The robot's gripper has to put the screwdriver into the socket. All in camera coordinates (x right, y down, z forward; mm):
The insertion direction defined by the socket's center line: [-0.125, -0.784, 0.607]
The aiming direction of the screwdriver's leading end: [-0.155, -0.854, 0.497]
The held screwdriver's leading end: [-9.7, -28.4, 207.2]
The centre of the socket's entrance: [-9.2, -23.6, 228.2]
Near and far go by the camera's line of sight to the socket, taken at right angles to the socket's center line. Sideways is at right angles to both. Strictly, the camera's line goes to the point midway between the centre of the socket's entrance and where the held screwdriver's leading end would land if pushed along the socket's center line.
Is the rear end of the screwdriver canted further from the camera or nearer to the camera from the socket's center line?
Further

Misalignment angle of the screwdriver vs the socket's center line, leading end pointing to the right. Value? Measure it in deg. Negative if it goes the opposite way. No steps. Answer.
-1

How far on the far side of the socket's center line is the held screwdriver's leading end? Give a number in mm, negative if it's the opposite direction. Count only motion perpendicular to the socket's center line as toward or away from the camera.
-20

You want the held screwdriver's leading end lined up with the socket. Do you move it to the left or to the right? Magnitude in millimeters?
0 mm
